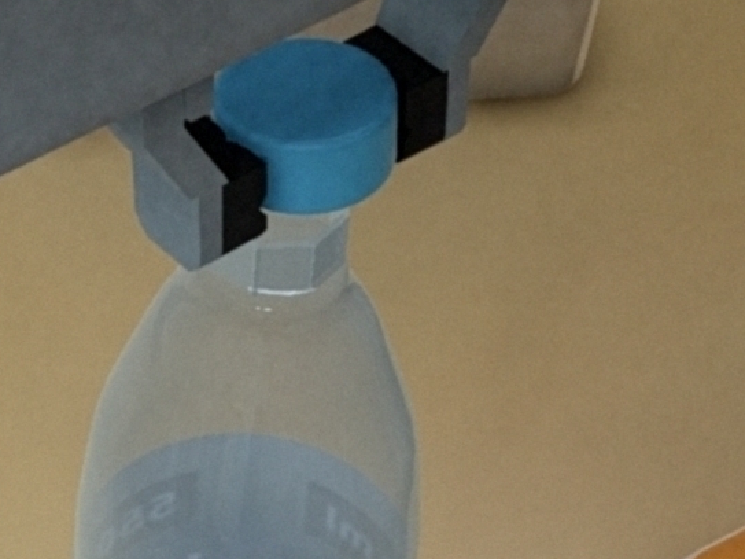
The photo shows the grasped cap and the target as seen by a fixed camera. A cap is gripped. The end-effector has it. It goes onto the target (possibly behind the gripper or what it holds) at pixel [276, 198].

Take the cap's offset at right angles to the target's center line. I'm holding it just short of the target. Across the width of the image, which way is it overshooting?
To the right.

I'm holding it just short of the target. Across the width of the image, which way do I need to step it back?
To the left.

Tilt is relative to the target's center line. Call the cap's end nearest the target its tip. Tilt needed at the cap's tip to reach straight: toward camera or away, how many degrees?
Away, 4°

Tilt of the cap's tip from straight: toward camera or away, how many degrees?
Toward, 4°

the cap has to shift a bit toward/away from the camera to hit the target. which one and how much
toward, 6.4 mm

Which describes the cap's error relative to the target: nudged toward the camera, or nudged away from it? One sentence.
It's nudged away from the camera.

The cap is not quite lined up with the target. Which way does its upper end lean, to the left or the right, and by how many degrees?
To the left, 5°

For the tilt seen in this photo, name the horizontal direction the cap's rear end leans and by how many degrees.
Left, 5°
